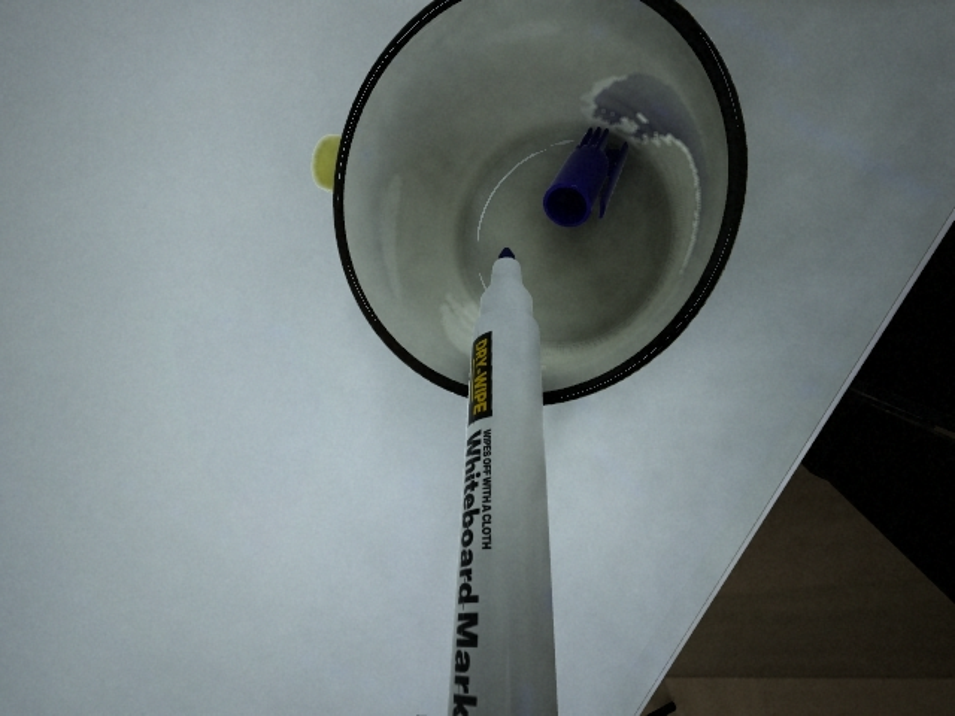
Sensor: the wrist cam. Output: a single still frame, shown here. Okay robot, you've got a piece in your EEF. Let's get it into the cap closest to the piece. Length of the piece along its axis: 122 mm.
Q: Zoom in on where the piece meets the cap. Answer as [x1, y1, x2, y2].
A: [400, 50, 660, 310]
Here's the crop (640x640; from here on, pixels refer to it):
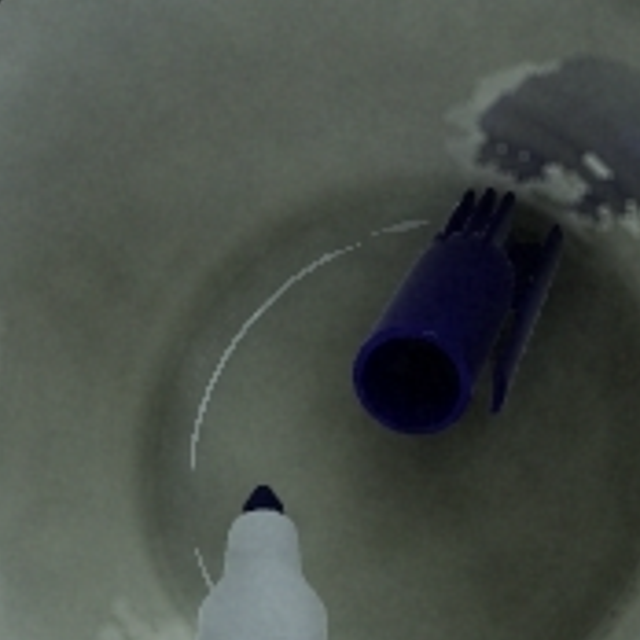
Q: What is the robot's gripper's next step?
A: Tilt the piece's tail end 20 degrees to the left and 8 degrees away from the viewer, pivoting on its leading end. Shift the piece 9 mm to the right and 5 mm away from the viewer. Then push it straight in.
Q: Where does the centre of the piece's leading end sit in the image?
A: [263, 489]
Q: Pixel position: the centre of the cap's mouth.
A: [410, 384]
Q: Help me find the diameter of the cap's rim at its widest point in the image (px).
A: 102 px
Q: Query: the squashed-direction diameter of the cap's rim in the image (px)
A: 88 px
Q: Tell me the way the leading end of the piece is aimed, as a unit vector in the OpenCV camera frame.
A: [0.05, -0.81, 0.59]
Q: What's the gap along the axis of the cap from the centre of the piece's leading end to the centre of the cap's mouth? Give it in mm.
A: 35 mm
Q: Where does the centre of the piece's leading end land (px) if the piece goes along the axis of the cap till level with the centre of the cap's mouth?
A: [365, 319]
